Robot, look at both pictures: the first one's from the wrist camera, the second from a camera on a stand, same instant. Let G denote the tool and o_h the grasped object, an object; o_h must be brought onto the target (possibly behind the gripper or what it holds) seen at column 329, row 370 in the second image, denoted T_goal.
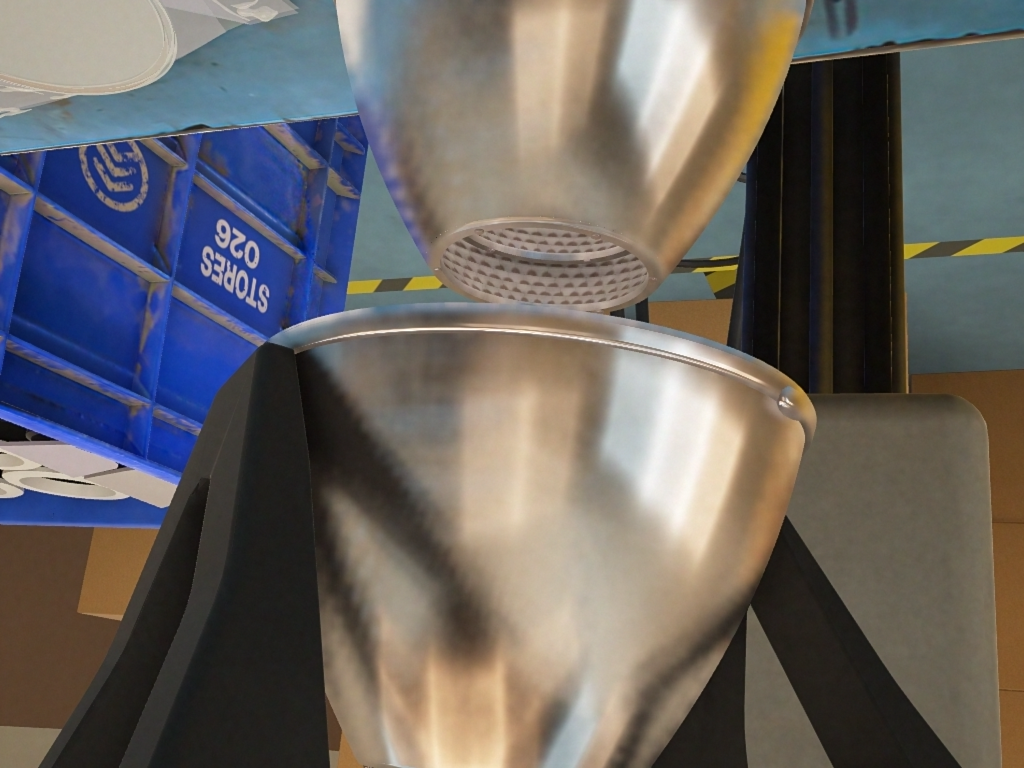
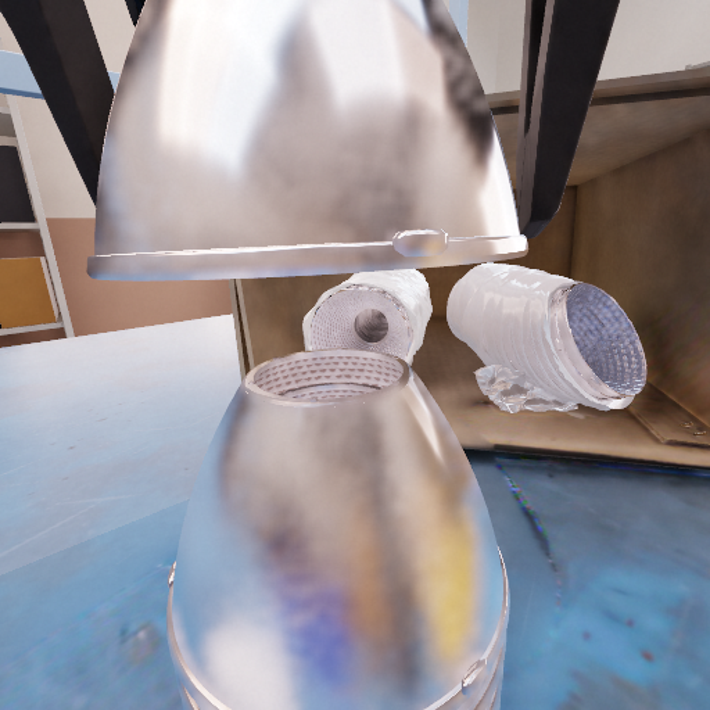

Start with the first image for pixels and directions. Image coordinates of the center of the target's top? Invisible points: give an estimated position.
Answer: (543, 273)
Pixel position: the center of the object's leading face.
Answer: (529, 410)
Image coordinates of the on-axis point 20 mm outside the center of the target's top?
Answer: (531, 413)
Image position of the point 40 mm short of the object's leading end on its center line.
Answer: (499, 734)
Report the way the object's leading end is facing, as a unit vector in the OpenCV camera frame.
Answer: [0.09, -0.95, 0.31]
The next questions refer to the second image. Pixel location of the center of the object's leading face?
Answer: (317, 261)
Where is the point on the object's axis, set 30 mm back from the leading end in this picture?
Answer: (304, 73)
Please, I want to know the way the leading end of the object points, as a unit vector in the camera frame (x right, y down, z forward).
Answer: [0.05, 0.96, 0.27]
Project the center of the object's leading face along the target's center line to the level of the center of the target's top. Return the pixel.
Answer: (324, 366)
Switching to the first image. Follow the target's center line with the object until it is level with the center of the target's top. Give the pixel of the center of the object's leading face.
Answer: (542, 265)
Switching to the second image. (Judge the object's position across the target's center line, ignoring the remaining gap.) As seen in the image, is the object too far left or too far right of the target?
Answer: Too far left
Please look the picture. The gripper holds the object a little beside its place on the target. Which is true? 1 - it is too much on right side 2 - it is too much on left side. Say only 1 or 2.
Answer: 2
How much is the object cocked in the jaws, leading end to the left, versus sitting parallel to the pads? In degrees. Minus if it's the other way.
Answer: 0
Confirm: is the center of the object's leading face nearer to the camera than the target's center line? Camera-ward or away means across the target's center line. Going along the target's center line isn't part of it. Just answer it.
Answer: no
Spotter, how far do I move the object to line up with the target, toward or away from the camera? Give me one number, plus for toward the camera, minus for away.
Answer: +2.7 mm
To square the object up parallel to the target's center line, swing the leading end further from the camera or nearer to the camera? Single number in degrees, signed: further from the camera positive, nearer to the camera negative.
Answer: 1
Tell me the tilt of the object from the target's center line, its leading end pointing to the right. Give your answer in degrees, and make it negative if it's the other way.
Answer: 1
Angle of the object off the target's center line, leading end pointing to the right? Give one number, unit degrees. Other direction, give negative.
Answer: 1
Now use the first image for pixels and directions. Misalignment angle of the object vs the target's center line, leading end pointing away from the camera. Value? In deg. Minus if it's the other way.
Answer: 1
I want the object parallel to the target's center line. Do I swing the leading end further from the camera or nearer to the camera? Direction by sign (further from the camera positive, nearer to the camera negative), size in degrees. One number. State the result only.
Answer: -1
